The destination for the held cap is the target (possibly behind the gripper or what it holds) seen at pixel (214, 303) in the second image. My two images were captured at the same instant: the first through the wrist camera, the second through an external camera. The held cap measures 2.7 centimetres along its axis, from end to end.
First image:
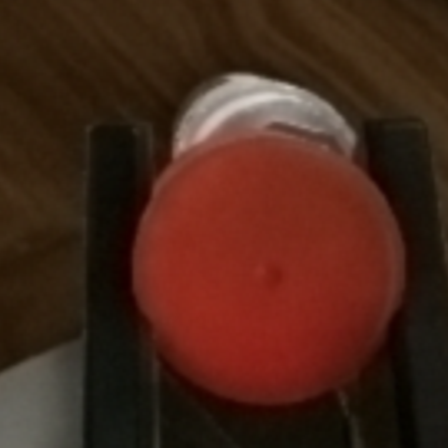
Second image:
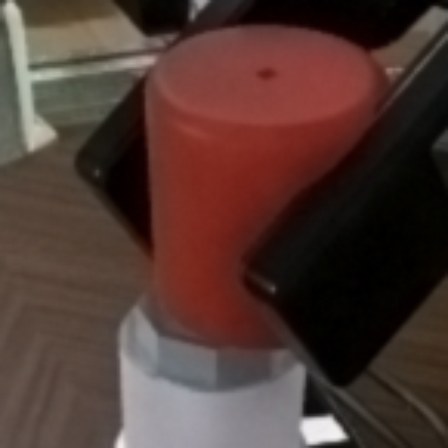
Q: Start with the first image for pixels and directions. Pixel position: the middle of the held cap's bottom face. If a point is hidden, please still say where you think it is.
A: (251, 240)
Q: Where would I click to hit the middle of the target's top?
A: (285, 198)
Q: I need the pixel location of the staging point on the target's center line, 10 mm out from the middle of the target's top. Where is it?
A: (295, 209)
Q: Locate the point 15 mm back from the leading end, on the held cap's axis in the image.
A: (261, 257)
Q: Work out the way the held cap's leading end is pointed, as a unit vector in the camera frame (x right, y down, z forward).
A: [0.01, -0.08, 1.00]
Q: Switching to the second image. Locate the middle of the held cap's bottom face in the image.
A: (266, 283)
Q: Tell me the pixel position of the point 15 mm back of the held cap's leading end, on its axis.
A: (267, 171)
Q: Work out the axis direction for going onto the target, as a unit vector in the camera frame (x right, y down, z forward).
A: [-0.05, 0.74, 0.67]
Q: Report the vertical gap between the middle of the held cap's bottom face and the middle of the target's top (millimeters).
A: 3.4
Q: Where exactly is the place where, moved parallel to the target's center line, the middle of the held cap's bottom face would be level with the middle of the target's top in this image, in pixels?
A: (265, 306)
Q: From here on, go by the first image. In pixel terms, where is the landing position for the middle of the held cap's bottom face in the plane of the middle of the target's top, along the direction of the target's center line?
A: (249, 235)
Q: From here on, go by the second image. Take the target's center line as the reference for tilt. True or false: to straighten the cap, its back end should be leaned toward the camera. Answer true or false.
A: false
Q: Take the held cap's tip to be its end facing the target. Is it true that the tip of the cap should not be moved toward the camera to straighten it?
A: No
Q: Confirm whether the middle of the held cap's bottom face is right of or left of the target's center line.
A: Right
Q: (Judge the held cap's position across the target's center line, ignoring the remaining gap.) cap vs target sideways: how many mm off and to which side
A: 6.3 mm, right
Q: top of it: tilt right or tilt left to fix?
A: right
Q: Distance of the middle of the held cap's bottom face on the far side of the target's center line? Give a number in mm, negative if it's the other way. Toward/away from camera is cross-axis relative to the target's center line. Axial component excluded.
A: -0.3
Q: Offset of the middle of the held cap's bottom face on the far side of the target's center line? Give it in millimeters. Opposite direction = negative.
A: -0.3
